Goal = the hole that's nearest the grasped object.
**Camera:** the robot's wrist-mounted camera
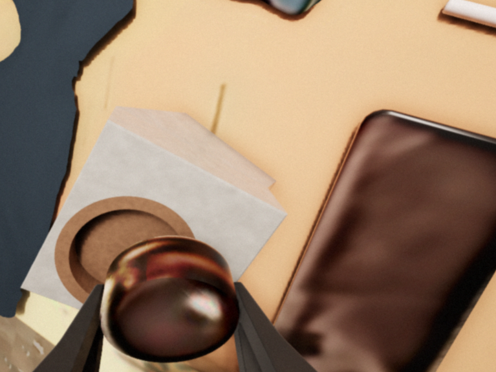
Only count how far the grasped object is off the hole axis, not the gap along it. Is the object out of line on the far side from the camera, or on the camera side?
On the camera side, 1.5 mm.

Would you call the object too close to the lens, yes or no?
Yes

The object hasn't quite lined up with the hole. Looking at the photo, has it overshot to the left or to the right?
It has overshot to the right.

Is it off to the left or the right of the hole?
right

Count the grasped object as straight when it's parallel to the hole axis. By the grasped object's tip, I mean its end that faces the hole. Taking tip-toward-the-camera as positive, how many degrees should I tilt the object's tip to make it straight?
-10 degrees

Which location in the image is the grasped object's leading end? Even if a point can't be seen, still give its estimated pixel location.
(169, 281)

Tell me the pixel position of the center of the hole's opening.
(127, 260)

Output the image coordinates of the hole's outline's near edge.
(128, 209)

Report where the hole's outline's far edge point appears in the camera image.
(127, 305)

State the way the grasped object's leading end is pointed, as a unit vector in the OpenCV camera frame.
[-0.05, -0.50, 0.87]

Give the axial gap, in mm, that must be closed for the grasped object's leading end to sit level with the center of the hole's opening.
16.3 mm

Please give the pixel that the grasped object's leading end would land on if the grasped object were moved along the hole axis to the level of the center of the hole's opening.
(167, 257)
